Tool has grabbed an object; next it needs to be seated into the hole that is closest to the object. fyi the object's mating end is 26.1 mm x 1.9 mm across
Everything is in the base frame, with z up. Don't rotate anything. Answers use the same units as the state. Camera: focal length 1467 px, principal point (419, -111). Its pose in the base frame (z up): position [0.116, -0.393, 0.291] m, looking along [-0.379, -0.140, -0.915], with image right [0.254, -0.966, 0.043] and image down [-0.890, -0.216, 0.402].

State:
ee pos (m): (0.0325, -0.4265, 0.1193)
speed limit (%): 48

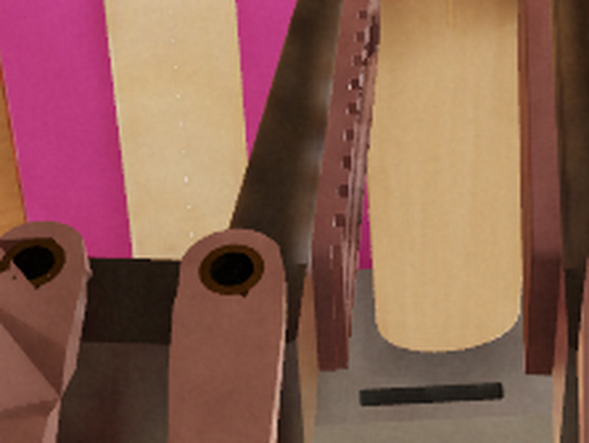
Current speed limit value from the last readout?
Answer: 48%

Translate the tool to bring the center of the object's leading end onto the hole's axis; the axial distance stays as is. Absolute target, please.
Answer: (0.0312, -0.4237, 0.1208)
